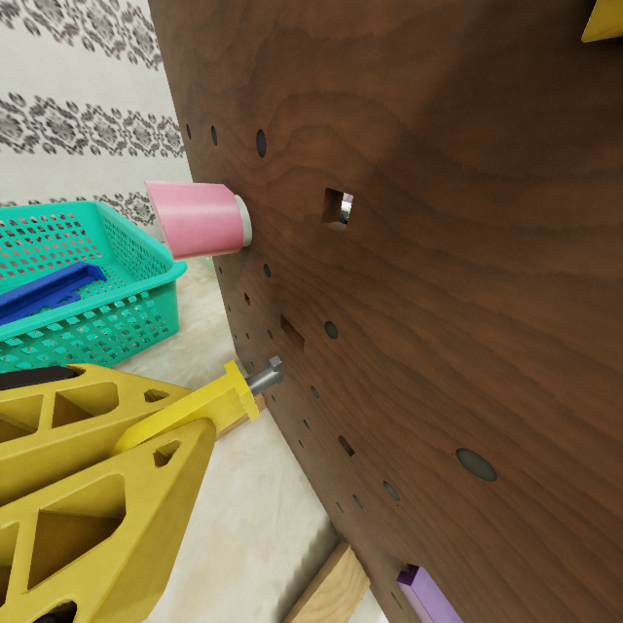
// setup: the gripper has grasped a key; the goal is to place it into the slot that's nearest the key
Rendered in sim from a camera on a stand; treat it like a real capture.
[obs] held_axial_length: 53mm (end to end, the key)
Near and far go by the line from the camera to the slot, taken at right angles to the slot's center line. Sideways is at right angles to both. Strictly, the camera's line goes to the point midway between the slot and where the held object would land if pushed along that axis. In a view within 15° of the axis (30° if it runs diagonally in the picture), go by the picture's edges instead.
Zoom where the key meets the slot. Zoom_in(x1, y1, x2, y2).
zoom_in(180, 260, 380, 460)
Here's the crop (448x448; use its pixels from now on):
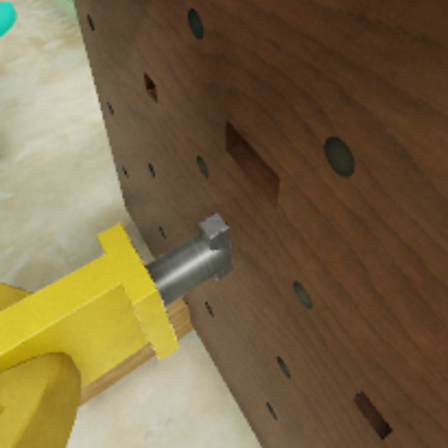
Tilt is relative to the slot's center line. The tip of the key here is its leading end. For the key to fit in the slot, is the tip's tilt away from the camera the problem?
No
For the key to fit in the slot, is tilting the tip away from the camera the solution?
Yes
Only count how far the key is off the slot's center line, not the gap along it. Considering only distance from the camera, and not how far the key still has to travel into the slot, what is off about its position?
It is too far from the camera
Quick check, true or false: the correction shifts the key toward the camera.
True
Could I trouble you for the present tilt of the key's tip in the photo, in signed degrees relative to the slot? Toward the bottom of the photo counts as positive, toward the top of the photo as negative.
-2°
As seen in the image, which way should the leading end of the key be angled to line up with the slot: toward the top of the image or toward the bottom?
bottom
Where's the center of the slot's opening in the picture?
(251, 163)
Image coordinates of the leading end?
(226, 242)
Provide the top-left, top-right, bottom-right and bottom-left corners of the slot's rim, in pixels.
(226, 119), (281, 178), (276, 209), (226, 150)
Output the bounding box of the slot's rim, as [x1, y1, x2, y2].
[226, 119, 281, 209]
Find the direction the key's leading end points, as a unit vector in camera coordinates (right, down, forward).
[0.79, -0.39, 0.48]
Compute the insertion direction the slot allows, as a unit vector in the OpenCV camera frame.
[0.78, -0.34, 0.52]
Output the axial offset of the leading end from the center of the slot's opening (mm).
9.3
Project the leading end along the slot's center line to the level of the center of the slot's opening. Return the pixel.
(266, 219)
